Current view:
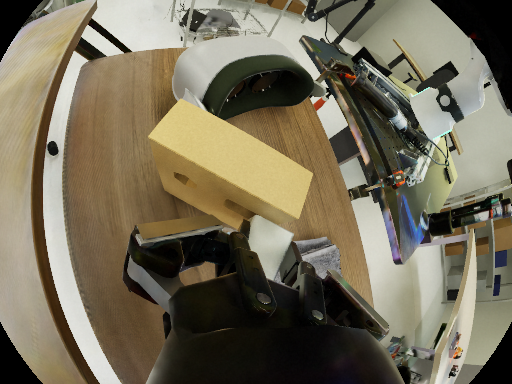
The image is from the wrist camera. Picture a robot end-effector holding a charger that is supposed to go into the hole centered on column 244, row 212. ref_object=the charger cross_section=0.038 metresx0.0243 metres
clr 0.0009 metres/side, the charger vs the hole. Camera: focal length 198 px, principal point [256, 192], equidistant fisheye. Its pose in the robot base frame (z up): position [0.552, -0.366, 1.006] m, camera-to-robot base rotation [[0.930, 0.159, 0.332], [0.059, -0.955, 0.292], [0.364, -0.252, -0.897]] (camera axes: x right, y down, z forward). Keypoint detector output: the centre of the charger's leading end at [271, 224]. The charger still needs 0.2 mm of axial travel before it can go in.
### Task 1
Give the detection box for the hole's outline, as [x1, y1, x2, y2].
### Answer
[221, 198, 270, 224]

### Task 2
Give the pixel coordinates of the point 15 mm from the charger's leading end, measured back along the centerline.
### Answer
[265, 240]

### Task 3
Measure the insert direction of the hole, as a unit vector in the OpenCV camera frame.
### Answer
[0.38, -0.84, 0.39]

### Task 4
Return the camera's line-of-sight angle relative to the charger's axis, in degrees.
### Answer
75

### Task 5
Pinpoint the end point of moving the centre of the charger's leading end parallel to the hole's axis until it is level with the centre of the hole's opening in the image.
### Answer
[271, 224]

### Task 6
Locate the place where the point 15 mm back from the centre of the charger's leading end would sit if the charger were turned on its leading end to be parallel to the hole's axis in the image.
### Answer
[265, 240]

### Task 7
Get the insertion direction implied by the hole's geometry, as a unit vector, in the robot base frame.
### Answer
[0.35, 0.94, 0.00]

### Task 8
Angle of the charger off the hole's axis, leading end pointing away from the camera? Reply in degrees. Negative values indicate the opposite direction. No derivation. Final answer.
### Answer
-1

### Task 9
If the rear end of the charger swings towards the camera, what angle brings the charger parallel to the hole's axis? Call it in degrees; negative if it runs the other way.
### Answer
1

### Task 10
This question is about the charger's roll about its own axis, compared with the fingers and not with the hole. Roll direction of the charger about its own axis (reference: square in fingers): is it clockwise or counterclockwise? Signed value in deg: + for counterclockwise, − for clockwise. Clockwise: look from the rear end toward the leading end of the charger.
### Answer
-7

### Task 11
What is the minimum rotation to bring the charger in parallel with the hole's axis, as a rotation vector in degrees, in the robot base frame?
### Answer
[-1, 0, 0]

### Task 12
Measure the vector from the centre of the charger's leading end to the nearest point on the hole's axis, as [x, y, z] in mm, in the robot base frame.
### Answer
[-23.5, 8.7, -5.8]

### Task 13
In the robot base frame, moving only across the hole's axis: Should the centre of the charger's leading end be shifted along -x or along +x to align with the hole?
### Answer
-x

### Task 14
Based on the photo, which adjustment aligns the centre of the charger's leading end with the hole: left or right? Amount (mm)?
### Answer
25.7 mm left

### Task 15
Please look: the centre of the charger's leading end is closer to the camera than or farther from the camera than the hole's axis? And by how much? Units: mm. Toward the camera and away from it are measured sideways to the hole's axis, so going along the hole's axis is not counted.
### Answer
Can't tell exactly from this view: somewhere between 5.0 mm closer and 8.0 mm farther. A closer look or another angle would help.

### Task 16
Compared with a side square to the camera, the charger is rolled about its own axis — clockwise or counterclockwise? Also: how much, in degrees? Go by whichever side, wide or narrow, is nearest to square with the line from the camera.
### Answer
20 degrees clockwise
